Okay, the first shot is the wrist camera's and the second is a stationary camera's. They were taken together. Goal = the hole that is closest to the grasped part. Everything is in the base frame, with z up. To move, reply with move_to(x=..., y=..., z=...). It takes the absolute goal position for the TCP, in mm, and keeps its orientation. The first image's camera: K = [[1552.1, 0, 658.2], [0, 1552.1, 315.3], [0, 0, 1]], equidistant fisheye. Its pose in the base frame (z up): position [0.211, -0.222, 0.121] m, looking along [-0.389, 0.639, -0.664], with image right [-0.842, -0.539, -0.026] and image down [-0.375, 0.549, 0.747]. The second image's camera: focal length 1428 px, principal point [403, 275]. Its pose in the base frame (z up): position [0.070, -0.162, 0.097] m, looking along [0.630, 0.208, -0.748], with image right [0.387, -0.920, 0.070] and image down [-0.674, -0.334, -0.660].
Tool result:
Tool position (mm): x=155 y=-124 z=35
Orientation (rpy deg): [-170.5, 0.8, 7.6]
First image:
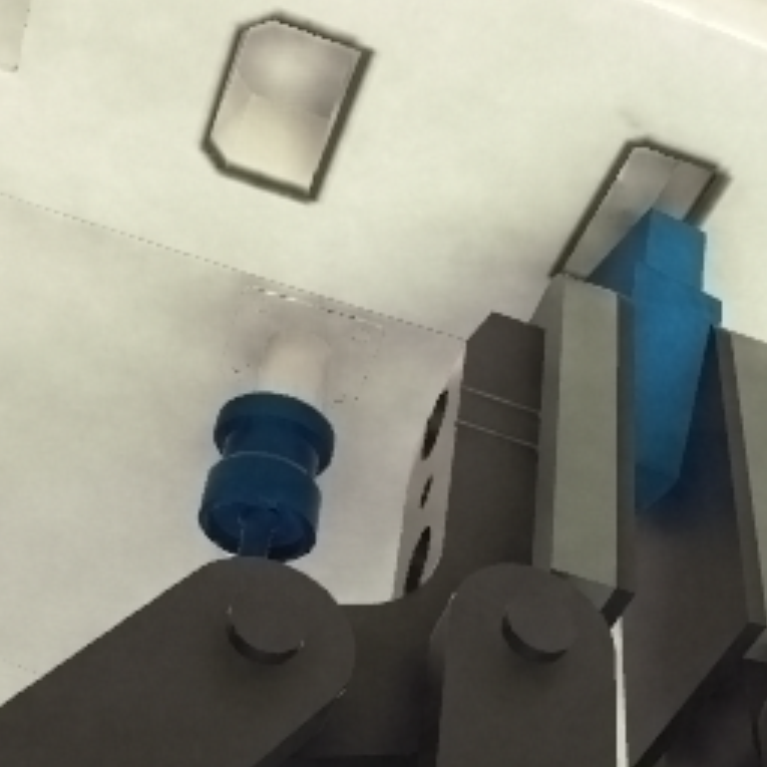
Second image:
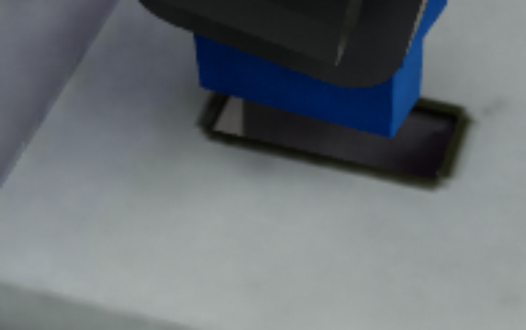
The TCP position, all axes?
x=155 y=-124 z=35
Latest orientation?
[-170.5, 0.8, 7.6]
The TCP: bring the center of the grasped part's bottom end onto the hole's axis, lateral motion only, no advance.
move_to(x=156, y=-126, z=35)
